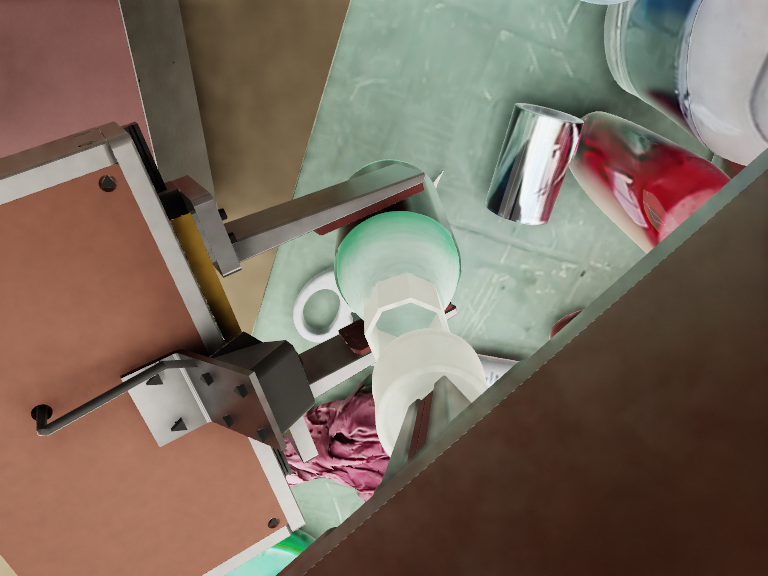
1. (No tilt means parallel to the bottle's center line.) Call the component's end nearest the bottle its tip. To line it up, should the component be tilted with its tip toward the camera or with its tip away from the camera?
Tilt it 13° with its tip toward the camera.

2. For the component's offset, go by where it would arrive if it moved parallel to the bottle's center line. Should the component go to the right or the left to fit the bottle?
It should go to the left.

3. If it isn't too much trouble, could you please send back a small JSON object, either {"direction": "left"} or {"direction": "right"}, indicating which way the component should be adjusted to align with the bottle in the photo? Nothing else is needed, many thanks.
{"direction": "left"}

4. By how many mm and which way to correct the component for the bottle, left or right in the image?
3.5 mm left

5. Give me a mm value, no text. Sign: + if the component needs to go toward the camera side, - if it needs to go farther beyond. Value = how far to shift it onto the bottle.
5.4

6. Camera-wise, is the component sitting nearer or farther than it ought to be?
farther

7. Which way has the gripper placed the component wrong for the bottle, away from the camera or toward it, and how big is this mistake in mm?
Away from the camera, 5.4 mm.
